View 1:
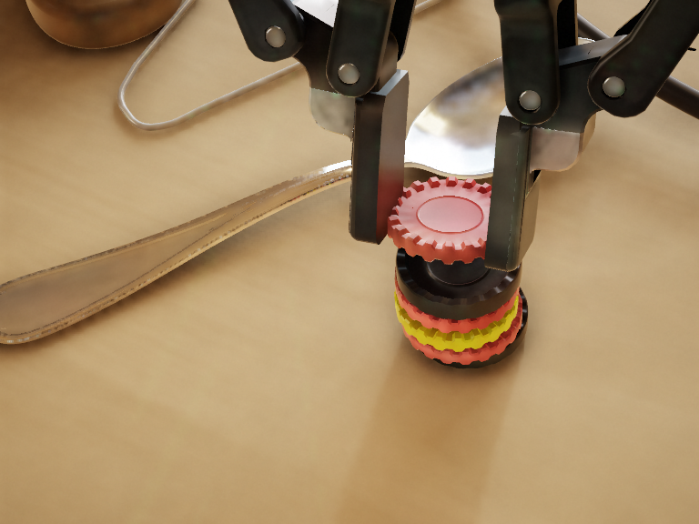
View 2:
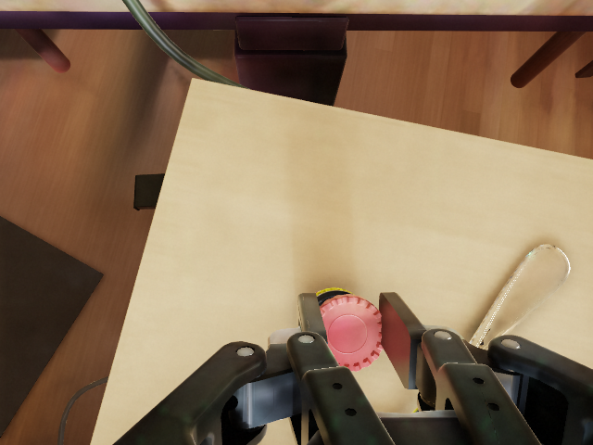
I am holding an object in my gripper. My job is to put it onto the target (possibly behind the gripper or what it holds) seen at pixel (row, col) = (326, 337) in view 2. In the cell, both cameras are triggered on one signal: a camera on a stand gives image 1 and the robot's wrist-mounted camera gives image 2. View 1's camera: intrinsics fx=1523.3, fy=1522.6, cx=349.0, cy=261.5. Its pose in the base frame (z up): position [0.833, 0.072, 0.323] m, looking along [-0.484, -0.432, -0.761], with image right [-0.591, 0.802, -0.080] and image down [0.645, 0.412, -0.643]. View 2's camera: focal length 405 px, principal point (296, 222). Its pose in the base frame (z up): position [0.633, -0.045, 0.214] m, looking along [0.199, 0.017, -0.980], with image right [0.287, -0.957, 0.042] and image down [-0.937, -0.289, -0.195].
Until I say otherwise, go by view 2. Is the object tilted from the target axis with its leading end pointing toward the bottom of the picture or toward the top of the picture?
Up
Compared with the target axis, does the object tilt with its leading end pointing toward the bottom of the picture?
No
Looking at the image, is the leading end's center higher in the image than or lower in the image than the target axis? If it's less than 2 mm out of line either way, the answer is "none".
none
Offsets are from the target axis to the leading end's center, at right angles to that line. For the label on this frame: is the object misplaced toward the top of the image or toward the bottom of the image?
Bottom
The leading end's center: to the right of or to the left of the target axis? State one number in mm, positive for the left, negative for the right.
-2.5
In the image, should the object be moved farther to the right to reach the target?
No
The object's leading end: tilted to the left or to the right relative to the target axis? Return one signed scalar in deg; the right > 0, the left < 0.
-1
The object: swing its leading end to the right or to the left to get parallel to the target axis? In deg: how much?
Right, 1 degree
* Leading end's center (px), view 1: (449, 227)
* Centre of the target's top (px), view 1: (458, 256)
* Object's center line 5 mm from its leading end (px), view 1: (450, 211)
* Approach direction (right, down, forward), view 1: [0.08, 0.64, 0.76]
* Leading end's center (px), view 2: (346, 330)
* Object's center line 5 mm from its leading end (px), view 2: (348, 334)
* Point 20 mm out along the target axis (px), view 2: (344, 329)
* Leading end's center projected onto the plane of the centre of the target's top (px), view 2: (343, 329)
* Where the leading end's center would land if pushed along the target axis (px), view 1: (450, 250)
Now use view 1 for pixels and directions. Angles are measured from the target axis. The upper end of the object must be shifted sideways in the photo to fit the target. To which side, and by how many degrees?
Left, 4°
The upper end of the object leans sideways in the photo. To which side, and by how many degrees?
Right, 4°
